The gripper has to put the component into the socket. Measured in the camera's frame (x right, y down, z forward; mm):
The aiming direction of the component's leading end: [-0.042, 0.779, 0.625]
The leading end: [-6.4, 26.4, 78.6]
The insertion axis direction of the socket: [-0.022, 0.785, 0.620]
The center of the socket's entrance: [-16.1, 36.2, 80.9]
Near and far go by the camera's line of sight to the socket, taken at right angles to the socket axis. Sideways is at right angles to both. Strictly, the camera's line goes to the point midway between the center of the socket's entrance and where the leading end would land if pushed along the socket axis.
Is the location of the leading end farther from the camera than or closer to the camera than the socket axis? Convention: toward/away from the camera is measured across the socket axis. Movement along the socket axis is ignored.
farther
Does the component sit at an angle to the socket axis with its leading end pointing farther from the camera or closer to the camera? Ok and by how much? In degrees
farther, 0.7°
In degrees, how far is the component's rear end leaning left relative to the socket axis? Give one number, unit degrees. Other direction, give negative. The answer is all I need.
-1.0
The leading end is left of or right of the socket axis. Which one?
right
